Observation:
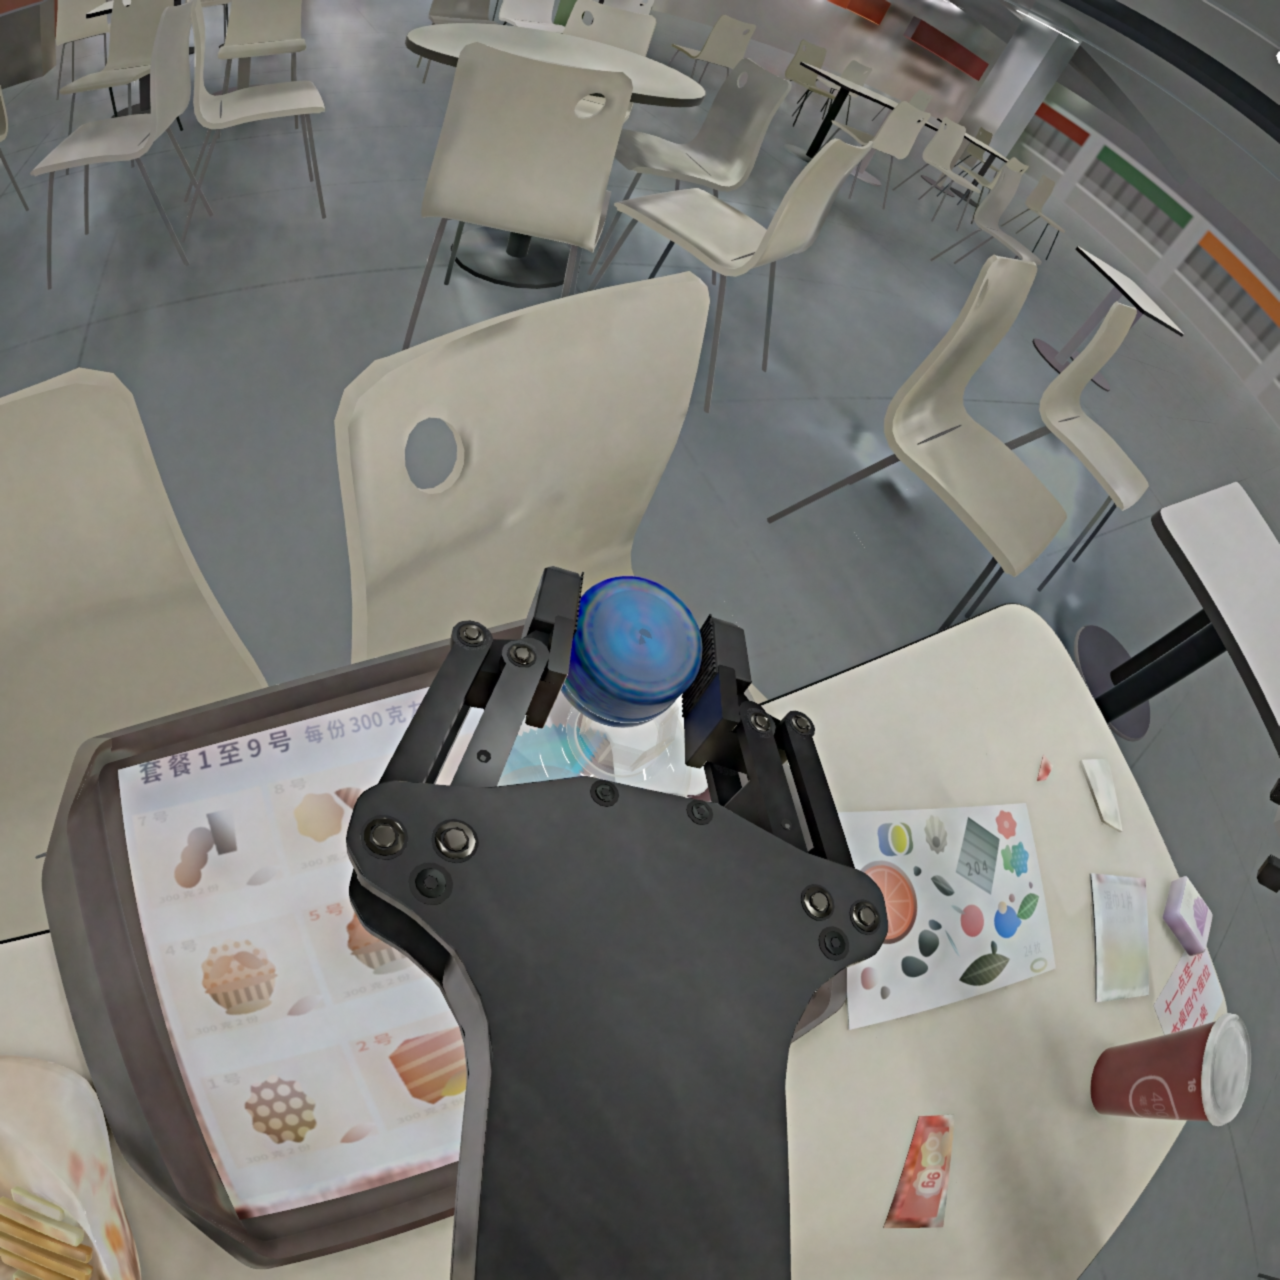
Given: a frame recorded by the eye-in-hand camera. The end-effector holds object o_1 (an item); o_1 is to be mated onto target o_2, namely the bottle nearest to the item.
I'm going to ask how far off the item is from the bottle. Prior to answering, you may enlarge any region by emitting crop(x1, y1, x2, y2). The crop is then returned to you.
crop(440, 550, 710, 820)
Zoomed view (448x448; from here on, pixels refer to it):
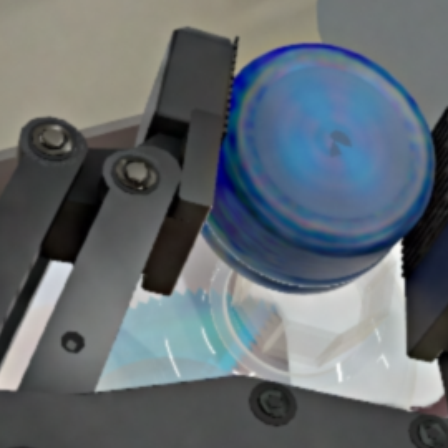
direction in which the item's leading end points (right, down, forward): [-0.36, 0.42, 0.84]
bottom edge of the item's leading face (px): (287, 295)
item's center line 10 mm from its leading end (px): (315, 162)
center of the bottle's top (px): (325, 267)
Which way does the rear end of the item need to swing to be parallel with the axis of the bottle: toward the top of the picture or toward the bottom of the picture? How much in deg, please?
3° up
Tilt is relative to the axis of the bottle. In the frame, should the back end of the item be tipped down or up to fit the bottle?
up
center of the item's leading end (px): (291, 191)
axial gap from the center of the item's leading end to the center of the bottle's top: 25.3 mm
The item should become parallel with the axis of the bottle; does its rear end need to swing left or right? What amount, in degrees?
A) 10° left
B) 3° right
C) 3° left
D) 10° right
C
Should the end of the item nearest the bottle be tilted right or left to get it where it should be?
right
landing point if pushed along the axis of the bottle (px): (249, 260)
